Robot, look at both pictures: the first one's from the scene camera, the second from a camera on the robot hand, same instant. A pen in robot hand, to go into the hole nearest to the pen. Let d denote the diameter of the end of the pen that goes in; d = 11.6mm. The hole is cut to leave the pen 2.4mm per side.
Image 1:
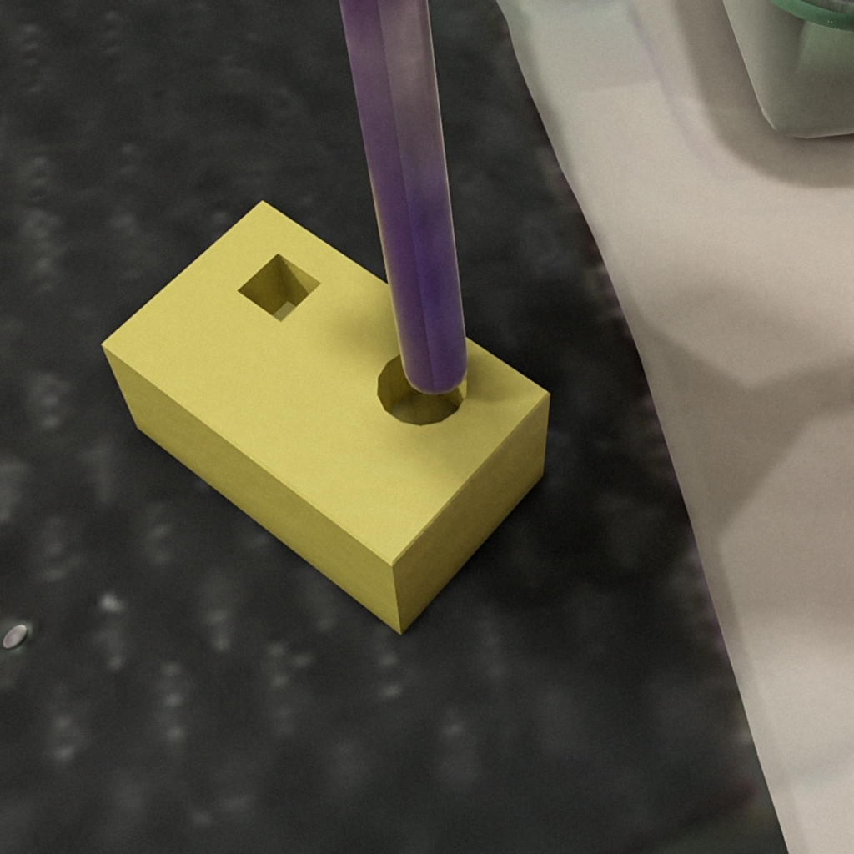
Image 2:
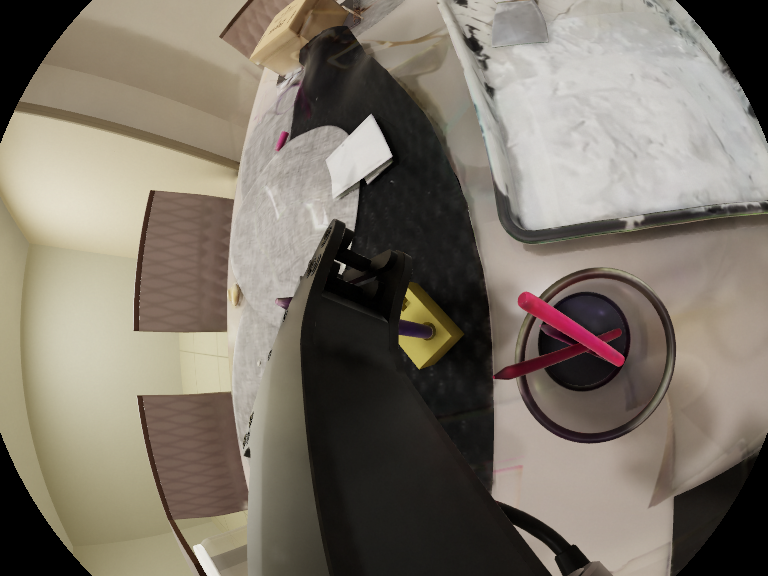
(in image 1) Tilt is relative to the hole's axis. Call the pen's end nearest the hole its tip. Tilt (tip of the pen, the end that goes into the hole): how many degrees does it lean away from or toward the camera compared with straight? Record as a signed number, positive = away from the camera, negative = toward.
-7°
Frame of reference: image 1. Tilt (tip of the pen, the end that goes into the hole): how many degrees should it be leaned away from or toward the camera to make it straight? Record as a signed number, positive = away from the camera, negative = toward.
7°
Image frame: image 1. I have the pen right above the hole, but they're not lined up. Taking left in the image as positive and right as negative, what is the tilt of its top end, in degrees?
3°
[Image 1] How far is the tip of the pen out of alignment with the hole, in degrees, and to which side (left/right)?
3 degrees, right
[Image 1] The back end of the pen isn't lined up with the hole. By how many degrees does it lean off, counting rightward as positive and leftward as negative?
-3°
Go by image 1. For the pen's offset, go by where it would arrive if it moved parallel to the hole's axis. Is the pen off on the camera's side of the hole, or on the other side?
the camera's side
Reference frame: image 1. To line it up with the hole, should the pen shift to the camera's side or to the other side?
the other side
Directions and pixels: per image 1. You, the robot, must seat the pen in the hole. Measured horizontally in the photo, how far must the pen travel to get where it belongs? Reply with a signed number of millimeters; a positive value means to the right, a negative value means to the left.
-2.8 mm
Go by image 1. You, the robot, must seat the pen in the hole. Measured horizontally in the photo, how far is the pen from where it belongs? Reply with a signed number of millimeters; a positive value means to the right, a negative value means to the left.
+2.8 mm
